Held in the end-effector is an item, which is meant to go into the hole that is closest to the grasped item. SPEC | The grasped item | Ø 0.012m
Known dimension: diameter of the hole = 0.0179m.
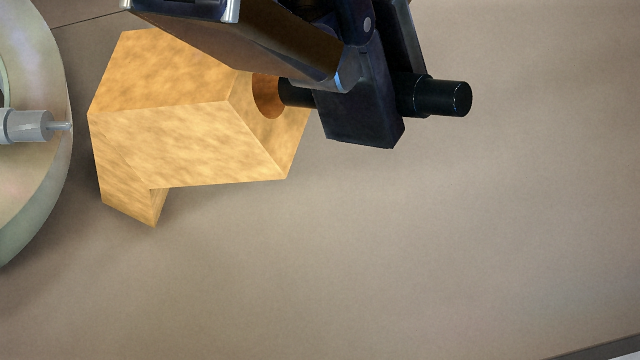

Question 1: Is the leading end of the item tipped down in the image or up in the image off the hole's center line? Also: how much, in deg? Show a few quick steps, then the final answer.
Leading end at [289, 85]
50 mm back along its center line: [443, 97]
If it were straight, that would be at [446, 69]
The difference has a component of 27.2 px down in the image
At about 3.77 px/mm, that's 27.2 / 3.77 = 7.2 mm
Its rear end leans asin(7.2 / 50) = 8° that way, so its leading end points up in the image
Answer: 8° up

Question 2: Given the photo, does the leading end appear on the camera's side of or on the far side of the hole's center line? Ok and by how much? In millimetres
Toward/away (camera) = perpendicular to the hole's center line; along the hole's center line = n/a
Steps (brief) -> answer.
Leading end at [289, 85], hole at [269, 87]
Gap along the axis ≈ 6.5 mm
Pushed straight in, it lands at [269, 87]
Its miss has a component of 0.1 px away from the camera
Scale that way ≈ 1.98 px/mm
Offset = 0.1 / 1.98 = 0.1 mm
Answer: 0.1 mm to the far side

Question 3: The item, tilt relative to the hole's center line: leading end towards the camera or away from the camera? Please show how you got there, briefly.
If it were straight, the item would be seen about 57° from end-on
It's seen about 55° from end-on
Its rear end leans 57 - 55 = 2° towards the camera, so its leading end points away from the camera
Answer: away

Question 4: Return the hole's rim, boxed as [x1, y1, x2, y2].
[251, 54, 287, 119]

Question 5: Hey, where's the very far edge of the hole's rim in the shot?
[287, 85]

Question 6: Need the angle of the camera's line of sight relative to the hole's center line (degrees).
57
